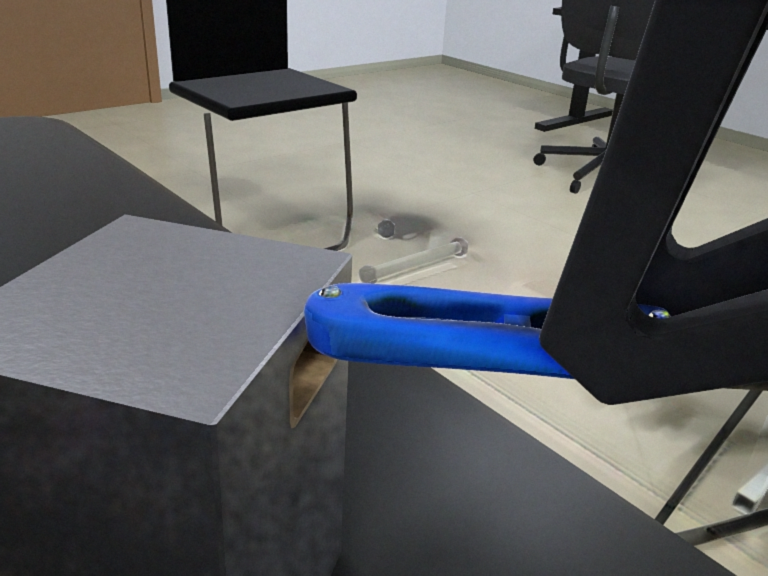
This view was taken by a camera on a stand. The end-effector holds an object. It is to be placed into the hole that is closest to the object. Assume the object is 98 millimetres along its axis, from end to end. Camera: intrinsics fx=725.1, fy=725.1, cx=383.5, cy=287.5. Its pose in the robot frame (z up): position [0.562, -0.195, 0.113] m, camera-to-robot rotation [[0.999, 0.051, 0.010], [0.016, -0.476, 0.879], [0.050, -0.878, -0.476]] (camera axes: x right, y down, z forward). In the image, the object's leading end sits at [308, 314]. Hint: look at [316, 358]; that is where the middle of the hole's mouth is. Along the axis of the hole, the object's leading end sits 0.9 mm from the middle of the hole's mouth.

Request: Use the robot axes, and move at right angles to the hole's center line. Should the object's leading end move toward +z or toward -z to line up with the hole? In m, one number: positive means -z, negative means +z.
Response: 0.0138

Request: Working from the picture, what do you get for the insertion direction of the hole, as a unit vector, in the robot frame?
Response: [-0.96, 0.26, 0.00]
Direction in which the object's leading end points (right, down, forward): [-0.96, -0.06, 0.27]

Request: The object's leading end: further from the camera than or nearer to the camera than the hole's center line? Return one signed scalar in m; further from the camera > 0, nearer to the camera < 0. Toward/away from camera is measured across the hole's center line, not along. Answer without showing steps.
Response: -0.0132
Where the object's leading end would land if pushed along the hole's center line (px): [304, 313]

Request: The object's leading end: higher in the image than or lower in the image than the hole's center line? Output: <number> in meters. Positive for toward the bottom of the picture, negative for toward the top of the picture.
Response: -0.0077

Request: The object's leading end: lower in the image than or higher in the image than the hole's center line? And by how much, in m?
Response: 0.0077 m higher

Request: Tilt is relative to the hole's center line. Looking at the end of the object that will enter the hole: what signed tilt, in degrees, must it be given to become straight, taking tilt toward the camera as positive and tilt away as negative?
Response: 3°

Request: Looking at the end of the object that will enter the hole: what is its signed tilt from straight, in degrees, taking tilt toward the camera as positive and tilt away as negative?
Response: -3°
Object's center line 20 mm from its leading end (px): [415, 322]

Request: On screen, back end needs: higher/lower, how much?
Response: Lower, 7°

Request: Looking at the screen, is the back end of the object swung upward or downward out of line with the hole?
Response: upward

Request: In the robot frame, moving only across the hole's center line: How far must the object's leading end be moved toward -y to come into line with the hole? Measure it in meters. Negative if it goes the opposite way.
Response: -0.0064
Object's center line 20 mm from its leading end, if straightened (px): [415, 335]

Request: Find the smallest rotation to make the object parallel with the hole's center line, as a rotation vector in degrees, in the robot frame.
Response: [2, 7, -1]
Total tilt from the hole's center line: 7 degrees
